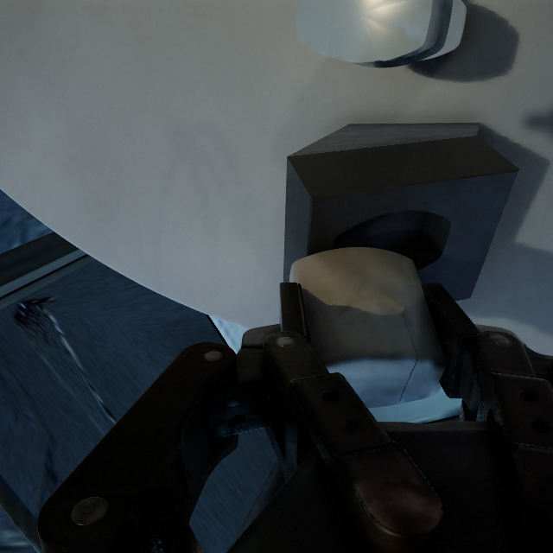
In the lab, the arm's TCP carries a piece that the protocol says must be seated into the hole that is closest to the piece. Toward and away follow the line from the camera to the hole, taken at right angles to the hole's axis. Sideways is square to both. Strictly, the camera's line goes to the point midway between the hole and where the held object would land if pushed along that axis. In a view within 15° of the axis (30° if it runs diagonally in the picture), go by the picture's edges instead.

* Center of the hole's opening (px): (390, 248)
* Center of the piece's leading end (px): (350, 276)
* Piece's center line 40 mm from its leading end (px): (369, 370)
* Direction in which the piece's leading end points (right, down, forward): [-0.04, -0.72, 0.69]
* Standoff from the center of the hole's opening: 6 mm
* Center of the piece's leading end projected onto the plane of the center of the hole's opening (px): (344, 266)
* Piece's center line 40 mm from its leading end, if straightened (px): (398, 359)
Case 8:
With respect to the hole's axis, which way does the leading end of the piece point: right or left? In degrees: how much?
Right, 13 degrees
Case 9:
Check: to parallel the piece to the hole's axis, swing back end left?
No
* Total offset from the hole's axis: 18 mm
